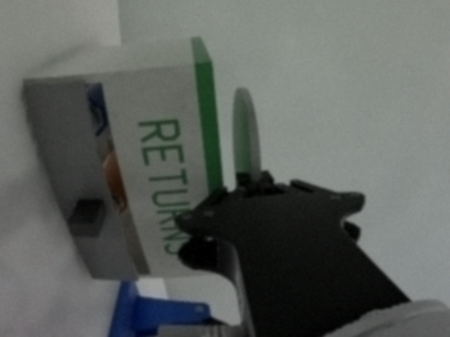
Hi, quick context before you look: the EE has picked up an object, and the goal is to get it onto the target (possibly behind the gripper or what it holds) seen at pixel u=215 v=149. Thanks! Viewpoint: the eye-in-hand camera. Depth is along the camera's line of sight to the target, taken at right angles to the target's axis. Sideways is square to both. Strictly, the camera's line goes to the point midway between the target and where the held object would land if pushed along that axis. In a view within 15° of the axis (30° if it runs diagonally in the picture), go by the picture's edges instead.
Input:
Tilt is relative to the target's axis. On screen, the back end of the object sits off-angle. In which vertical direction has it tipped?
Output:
Down
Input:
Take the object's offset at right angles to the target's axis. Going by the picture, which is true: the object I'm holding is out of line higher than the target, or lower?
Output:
lower
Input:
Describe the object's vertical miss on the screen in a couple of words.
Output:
Too far down
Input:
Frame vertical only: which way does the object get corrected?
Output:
Toward the top
